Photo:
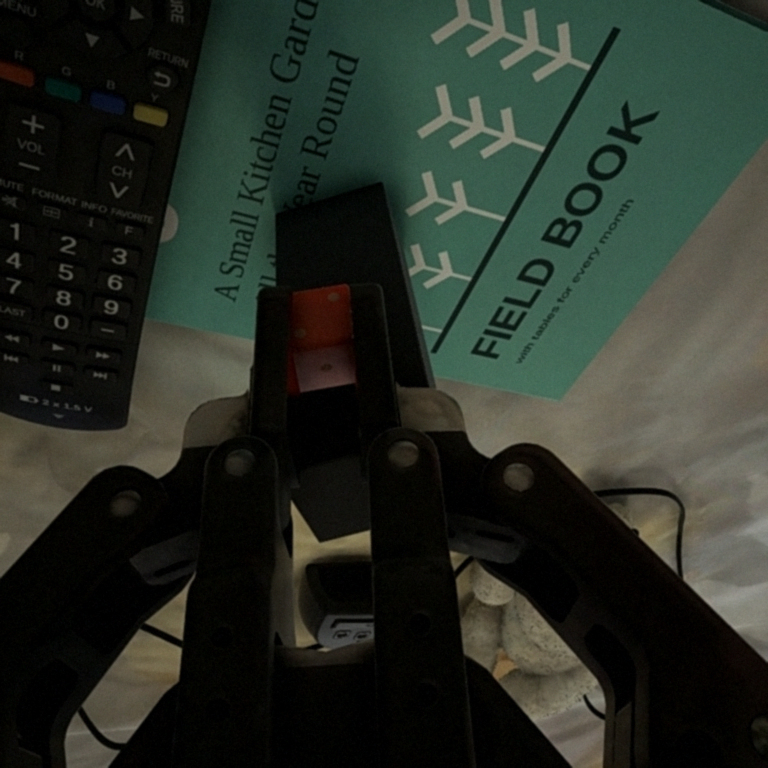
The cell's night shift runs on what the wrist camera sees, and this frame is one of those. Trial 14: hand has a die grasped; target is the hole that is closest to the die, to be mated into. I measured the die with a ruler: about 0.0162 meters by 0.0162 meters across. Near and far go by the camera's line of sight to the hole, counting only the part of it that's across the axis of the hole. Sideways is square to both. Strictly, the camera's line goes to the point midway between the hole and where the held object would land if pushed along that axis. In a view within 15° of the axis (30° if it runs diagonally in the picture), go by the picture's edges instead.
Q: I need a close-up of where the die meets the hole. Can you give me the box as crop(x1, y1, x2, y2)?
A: crop(230, 270, 420, 460)
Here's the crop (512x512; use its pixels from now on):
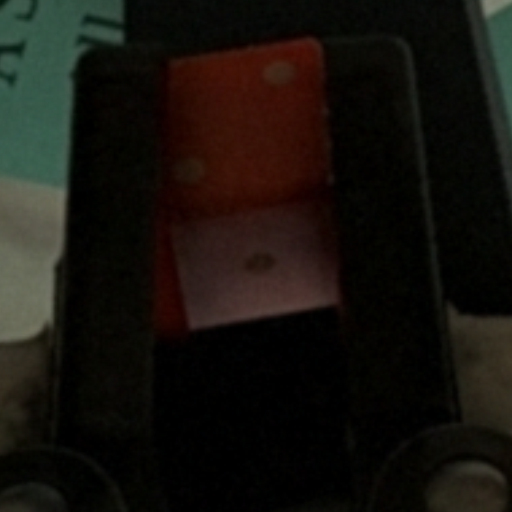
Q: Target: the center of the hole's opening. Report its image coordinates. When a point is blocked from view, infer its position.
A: (294, 328)
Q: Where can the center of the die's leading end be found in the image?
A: (252, 247)
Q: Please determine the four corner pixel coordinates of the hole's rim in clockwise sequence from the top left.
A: (191, 283), (385, 227), (408, 377), (197, 435)
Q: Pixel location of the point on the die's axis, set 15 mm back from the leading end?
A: (236, 130)
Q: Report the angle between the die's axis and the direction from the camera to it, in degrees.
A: 38°
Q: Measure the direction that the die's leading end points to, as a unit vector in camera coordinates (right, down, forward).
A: [0.01, 0.58, 0.81]
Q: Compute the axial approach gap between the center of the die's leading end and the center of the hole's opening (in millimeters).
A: 10.4 mm
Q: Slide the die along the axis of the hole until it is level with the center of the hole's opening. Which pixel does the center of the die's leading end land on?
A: (291, 328)
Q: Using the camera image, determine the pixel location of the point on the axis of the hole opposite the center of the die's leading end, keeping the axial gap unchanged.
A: (256, 247)
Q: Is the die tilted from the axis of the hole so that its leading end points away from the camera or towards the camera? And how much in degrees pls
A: away, 12°
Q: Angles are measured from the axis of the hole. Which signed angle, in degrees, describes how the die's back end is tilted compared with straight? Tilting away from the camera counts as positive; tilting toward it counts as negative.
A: -12°
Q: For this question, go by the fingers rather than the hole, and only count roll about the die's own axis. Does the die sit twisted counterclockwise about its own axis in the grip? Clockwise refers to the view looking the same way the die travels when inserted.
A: yes
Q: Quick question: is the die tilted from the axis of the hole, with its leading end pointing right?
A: no
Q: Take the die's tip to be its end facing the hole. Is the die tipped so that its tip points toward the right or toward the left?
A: Its tip points toward the left.
